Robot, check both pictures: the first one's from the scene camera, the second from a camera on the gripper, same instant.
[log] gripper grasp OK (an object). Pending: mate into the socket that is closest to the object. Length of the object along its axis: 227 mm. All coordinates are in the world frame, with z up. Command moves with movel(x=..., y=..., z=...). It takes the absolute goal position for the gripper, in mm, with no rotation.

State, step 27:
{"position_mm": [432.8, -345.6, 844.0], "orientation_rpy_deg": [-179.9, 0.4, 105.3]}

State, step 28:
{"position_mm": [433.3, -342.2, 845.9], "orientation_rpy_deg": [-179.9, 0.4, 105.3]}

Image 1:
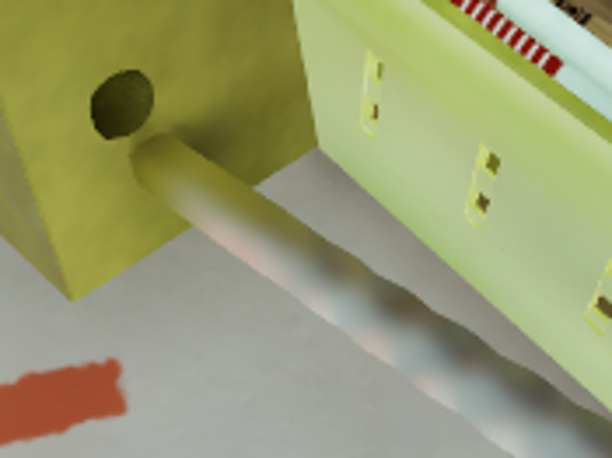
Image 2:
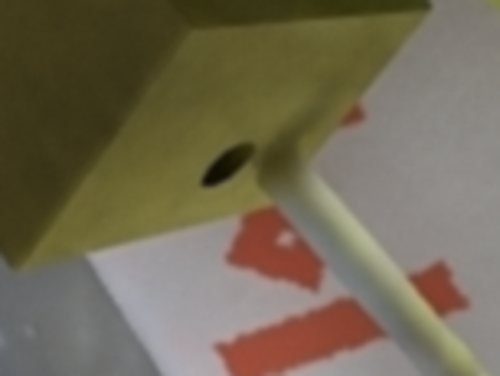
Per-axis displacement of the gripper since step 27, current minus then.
[0.5, 3.4, 1.9]
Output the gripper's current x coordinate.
433.3
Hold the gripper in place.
movel(x=433.3, y=-342.2, z=845.9)
